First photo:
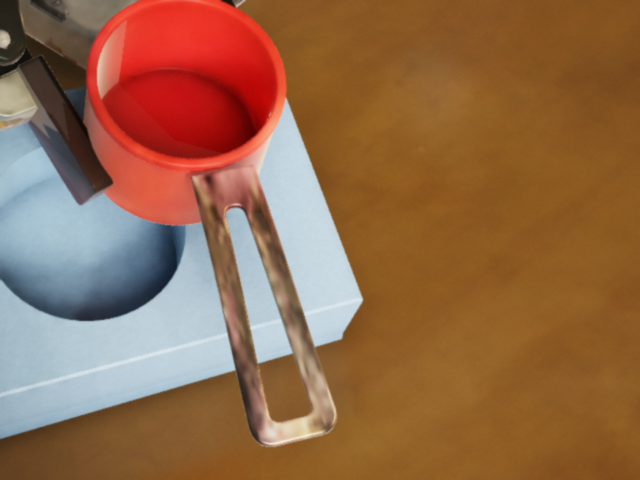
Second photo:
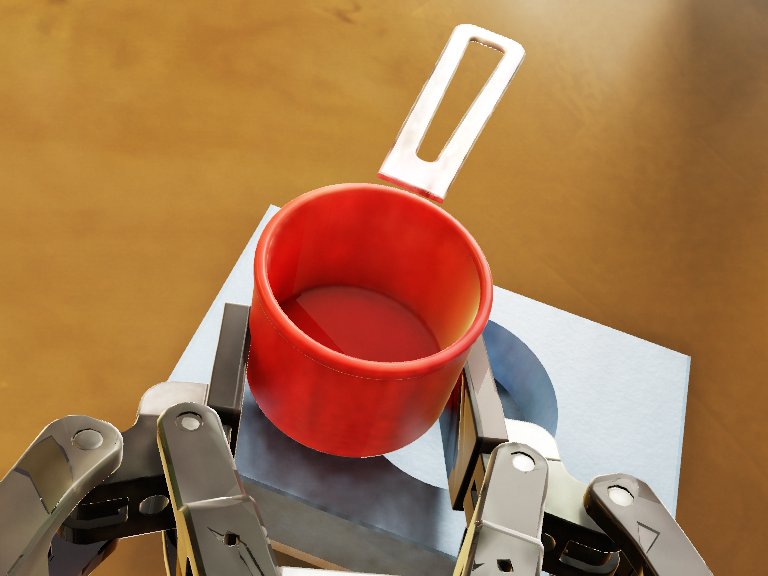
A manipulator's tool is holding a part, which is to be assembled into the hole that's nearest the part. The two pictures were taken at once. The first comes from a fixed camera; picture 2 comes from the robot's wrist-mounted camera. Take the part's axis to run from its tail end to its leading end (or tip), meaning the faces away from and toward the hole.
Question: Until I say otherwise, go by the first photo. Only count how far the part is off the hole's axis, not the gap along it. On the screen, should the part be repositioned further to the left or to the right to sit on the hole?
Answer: It should be repositioned further to the left.
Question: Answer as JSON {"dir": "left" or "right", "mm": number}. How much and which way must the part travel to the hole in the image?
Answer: {"dir": "left", "mm": 19.2}
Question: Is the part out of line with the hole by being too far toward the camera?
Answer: No
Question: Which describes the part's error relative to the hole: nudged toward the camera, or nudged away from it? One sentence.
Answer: It's nudged away from the camera.
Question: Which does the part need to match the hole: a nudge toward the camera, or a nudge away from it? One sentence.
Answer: It needs a nudge toward the camera.
